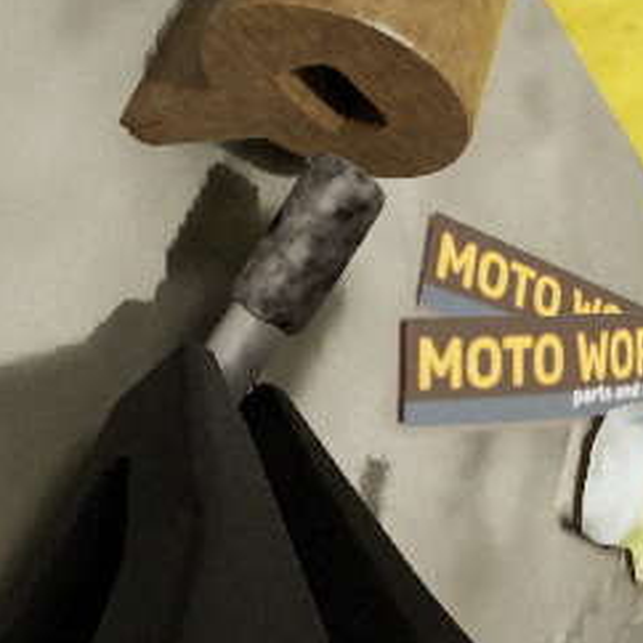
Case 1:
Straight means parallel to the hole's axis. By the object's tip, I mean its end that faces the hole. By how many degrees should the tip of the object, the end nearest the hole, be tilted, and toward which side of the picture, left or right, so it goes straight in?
10° to the left

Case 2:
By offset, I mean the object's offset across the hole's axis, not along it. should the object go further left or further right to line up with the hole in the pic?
further left

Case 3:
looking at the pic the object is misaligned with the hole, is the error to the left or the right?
to the right

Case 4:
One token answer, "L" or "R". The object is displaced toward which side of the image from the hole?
R

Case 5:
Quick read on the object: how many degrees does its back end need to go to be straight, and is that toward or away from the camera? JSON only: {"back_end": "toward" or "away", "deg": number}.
{"back_end": "toward", "deg": 20}

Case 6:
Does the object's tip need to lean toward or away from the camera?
It needs to lean away from the camera.

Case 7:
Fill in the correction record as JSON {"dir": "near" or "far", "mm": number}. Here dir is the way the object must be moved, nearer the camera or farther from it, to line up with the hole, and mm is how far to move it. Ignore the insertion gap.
{"dir": "near", "mm": 2.3}

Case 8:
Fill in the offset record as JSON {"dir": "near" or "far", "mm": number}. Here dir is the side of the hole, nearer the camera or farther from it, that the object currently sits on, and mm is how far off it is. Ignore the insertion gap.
{"dir": "far", "mm": 2.3}
